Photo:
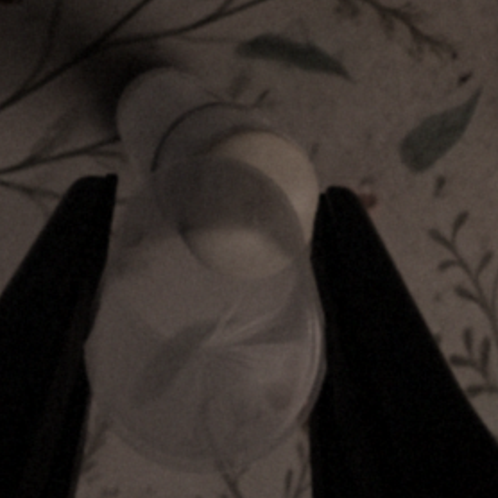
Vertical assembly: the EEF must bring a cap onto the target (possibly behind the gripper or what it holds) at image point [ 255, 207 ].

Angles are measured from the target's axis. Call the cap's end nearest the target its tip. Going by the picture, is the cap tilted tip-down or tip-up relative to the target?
tip-up

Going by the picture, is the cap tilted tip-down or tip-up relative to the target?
tip-up

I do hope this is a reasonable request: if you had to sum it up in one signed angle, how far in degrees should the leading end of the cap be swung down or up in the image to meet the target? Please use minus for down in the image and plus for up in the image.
-4°

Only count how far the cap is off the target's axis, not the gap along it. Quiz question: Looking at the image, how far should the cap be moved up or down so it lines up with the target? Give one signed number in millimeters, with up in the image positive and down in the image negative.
+2 mm

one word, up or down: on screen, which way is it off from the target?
down

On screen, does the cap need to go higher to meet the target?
Yes

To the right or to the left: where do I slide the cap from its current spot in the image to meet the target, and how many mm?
To the right, 10 mm

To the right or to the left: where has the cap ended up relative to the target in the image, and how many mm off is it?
To the left, 10 mm

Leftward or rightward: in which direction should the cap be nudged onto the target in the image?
Rightward

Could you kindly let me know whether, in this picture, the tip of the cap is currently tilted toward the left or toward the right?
The tip is tilted toward the right.

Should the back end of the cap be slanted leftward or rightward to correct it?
It should be slanted rightward.
